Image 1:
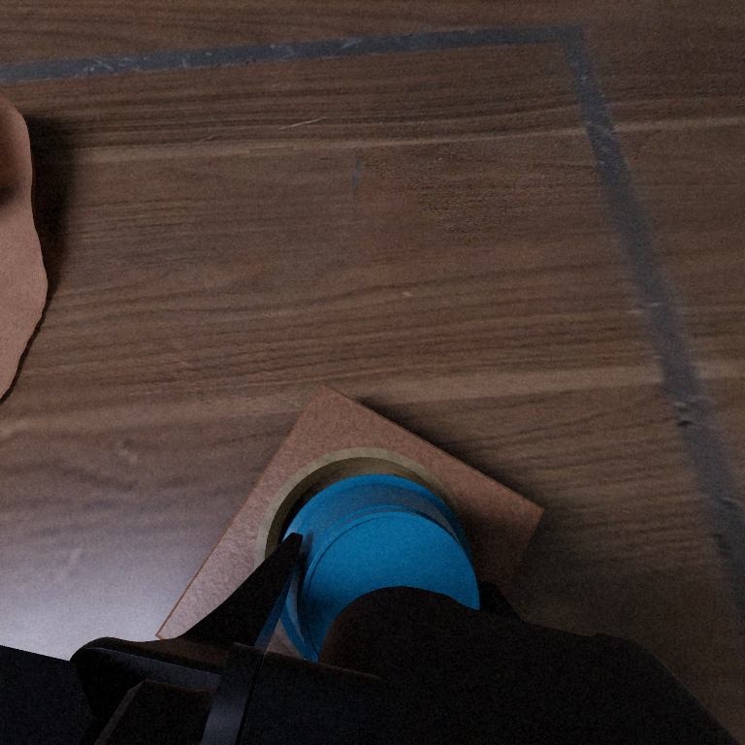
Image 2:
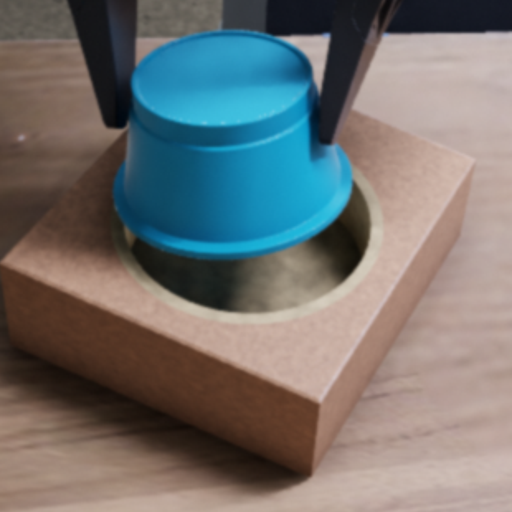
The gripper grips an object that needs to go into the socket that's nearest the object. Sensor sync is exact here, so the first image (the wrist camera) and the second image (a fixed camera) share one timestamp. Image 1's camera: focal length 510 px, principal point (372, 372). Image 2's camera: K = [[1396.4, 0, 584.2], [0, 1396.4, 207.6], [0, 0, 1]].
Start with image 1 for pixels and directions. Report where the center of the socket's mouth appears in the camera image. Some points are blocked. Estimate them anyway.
(362, 554)
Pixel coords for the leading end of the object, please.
(375, 574)
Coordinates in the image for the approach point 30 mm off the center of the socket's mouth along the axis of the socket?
(361, 553)
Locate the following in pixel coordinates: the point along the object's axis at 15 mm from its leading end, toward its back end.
(380, 584)
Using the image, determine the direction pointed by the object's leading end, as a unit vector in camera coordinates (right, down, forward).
[-0.11, 0.18, 0.98]
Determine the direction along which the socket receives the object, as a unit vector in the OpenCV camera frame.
[0.00, 0.35, 0.94]
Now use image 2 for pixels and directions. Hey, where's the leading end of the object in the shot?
(235, 185)
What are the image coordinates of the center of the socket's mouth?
(250, 218)
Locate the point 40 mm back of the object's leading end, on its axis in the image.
(223, 82)
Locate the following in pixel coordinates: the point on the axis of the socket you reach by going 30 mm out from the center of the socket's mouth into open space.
(253, 154)
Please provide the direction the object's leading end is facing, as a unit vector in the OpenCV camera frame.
[-0.07, 0.79, 0.61]
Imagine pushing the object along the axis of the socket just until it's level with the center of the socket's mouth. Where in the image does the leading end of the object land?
(234, 202)
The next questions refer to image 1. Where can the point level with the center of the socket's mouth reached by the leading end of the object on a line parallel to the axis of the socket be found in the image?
(375, 574)
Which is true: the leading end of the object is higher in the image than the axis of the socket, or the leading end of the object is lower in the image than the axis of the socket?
lower
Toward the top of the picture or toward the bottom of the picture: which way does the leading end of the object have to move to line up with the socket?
up
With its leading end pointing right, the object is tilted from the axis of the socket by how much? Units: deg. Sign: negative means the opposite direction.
-6
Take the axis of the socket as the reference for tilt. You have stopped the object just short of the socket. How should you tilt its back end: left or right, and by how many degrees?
Left, 6°
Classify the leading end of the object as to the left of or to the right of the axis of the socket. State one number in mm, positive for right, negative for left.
5
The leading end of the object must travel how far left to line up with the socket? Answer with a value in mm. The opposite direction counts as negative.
5
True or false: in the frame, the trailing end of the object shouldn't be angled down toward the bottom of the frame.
True
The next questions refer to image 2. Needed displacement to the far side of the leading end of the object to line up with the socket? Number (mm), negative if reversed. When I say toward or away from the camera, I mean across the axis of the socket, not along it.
-7
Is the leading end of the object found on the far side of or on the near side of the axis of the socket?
far side
